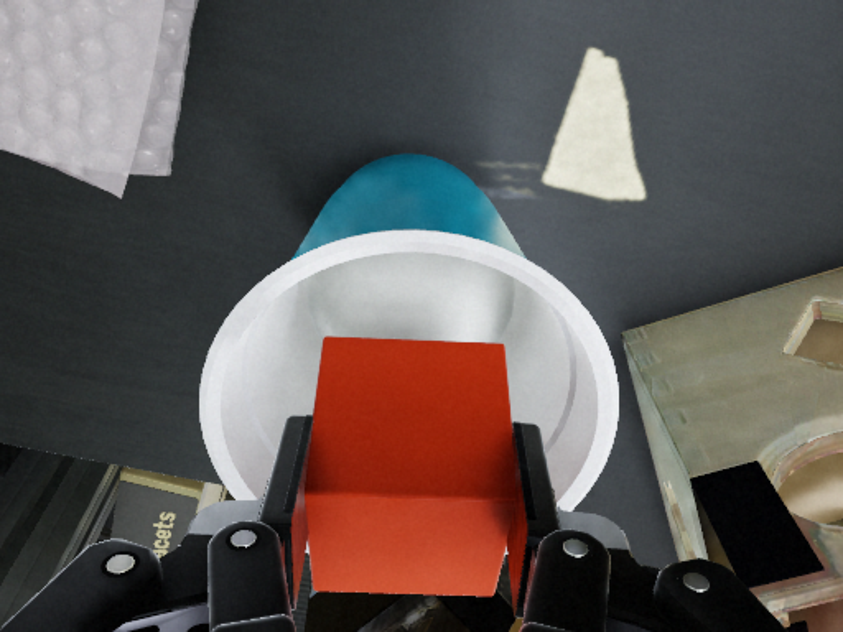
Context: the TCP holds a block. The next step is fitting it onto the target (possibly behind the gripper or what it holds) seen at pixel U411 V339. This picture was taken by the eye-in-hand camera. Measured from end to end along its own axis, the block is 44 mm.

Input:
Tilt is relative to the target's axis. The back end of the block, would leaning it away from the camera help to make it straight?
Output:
No
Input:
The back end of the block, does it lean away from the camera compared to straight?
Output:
Yes
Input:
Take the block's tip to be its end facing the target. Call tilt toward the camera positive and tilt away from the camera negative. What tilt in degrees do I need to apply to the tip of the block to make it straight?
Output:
-17°
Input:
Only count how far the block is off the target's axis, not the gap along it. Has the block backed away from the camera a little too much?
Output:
Yes
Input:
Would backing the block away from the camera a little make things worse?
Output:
Yes
